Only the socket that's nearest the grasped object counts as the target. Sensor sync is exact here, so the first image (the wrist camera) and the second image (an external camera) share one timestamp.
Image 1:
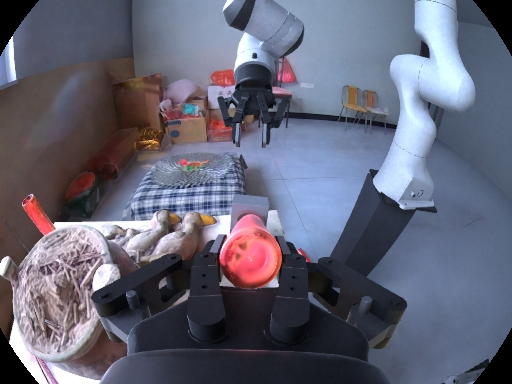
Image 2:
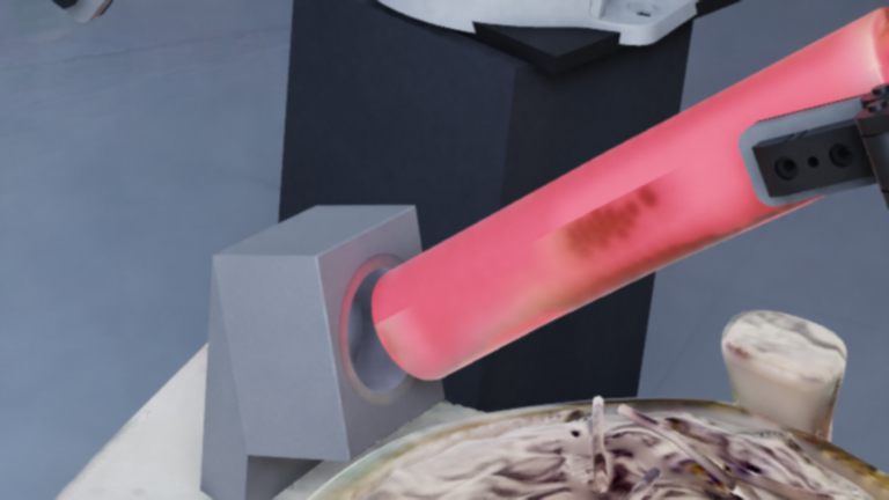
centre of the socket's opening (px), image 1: [248, 223]
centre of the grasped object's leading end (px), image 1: [250, 226]
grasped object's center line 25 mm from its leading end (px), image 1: [251, 228]
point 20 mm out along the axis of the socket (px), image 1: [248, 230]
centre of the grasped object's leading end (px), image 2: [413, 325]
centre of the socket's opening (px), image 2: [383, 330]
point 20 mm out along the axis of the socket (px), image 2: [438, 332]
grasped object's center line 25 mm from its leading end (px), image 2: [471, 295]
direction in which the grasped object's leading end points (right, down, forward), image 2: [-0.70, 0.38, 0.61]
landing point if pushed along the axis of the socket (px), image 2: [390, 325]
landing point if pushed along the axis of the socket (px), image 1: [251, 223]
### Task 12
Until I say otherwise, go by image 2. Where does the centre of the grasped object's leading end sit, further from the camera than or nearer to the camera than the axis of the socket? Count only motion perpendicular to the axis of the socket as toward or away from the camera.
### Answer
further
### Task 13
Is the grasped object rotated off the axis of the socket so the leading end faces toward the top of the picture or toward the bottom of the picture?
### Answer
down
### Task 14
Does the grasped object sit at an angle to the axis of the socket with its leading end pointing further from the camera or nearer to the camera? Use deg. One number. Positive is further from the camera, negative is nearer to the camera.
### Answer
+9.7
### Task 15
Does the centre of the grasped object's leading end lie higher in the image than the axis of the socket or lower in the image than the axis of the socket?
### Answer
higher
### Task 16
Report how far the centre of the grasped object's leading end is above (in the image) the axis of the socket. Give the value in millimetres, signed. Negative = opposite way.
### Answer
+1.7
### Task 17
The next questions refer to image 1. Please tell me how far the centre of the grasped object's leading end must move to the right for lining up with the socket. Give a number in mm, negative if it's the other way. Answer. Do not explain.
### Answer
-3.8
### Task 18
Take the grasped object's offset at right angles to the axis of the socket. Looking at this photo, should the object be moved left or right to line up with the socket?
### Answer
It should be moved left.
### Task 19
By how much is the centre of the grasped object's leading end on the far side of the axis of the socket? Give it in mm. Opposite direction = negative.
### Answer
-0.3
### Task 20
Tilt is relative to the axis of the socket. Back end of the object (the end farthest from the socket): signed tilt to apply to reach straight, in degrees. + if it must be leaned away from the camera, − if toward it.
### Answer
24.3°
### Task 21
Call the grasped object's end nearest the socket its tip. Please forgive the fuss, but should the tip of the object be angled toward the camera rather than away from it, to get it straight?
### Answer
Yes
